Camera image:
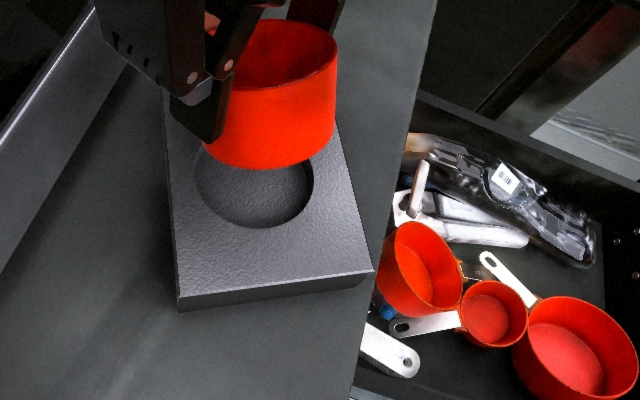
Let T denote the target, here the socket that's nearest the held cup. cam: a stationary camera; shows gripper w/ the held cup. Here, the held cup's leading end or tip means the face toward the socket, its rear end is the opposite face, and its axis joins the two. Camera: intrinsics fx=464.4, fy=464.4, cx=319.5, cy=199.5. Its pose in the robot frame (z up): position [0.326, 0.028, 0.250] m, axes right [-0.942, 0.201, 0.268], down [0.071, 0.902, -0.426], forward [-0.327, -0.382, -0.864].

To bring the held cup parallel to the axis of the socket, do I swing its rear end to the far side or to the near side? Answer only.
near side

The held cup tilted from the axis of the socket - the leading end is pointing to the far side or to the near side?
near side

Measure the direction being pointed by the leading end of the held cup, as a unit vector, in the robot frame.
[-0.21, 0.42, -0.89]

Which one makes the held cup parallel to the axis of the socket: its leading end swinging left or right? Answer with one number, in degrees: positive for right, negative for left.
-21

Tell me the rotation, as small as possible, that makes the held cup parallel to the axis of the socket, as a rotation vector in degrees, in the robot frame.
[-25, -12, 0]

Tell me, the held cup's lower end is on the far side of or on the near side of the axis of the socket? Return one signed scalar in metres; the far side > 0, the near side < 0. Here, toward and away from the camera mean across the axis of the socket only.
0.0006

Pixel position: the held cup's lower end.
[268, 131]

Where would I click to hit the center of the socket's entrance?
[255, 172]

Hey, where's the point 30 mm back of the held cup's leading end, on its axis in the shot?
[260, 71]

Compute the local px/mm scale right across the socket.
1.9

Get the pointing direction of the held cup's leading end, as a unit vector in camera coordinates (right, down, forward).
[0.04, 0.74, 0.67]

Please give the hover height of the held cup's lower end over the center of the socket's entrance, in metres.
0.0390 m

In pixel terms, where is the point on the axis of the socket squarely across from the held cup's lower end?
[268, 132]

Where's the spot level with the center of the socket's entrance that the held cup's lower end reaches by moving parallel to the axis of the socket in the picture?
[256, 171]
